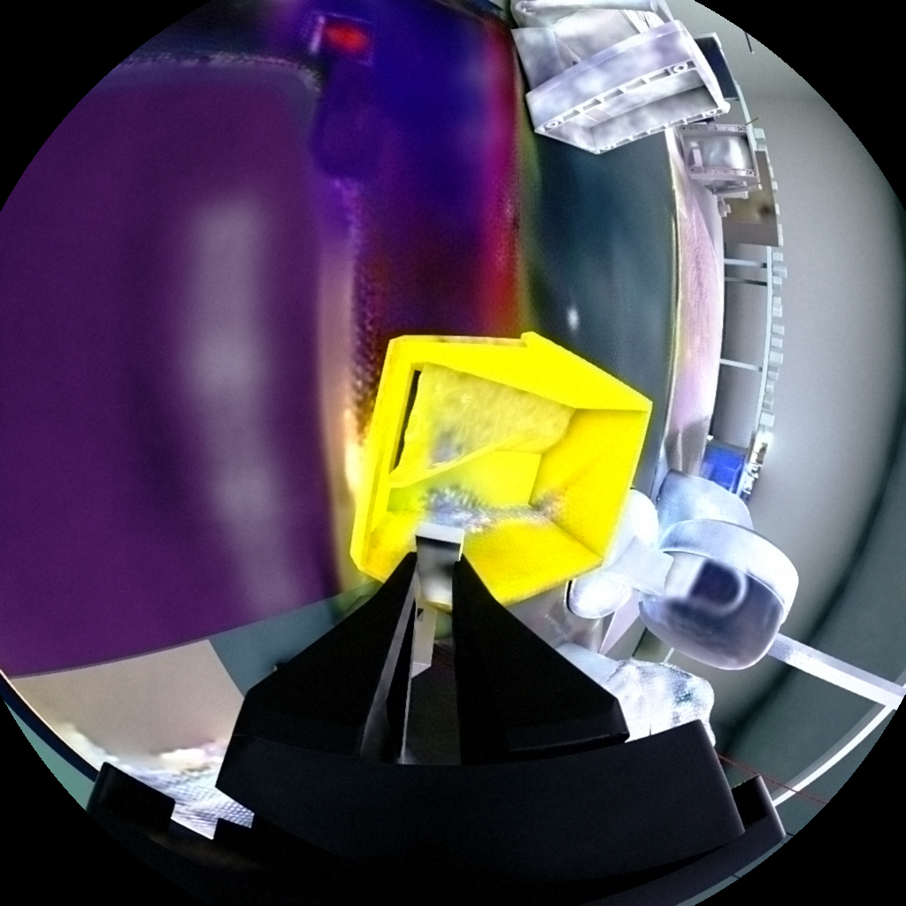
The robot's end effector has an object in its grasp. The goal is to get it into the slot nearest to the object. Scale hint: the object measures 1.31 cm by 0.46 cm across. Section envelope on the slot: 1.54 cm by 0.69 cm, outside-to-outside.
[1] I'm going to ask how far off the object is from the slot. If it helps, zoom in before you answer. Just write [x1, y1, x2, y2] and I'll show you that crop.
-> [380, 490, 560, 670]
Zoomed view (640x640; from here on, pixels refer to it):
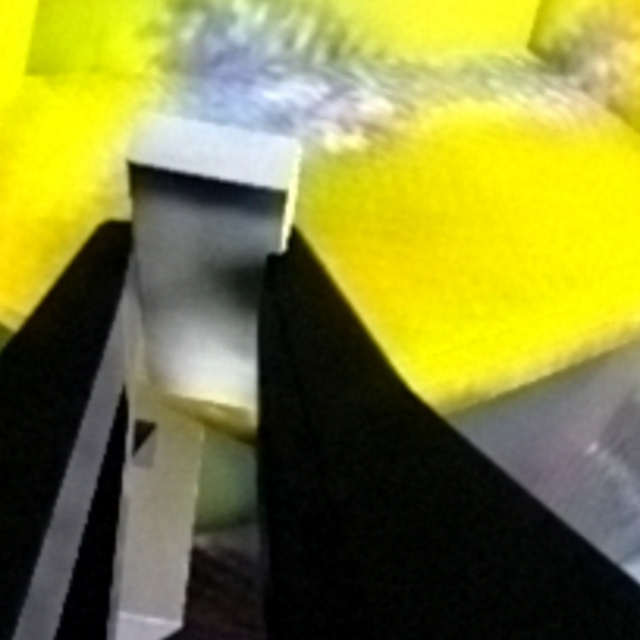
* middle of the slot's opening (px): (99,434)
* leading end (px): (206,381)
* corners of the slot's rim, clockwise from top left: (47,398), (159,423), (152,470), (39,445)
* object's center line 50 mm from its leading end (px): (214,180)
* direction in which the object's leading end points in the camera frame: [-0.05, 0.67, 0.74]
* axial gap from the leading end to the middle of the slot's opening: 28.0 mm
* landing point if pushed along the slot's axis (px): (149,453)
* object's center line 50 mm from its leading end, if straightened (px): (371,167)
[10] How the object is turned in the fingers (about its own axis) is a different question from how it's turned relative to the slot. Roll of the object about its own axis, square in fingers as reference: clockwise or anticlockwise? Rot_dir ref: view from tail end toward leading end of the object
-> clockwise
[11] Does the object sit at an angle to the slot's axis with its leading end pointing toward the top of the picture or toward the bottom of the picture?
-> up
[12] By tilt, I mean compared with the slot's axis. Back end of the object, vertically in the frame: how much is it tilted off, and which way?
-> 3°, down
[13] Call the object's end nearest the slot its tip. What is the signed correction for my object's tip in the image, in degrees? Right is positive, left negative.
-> -15°
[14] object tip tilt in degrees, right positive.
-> 15
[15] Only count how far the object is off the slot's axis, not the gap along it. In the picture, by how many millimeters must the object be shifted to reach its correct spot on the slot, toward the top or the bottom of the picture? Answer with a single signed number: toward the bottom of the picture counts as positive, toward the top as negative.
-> -1.7 mm
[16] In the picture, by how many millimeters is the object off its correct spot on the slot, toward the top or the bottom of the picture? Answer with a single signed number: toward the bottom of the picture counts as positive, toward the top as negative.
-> +1.7 mm
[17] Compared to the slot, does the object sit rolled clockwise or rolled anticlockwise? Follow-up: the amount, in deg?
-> clockwise, 5 deg
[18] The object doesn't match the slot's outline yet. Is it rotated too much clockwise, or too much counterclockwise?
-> It's rotated too much clockwise.
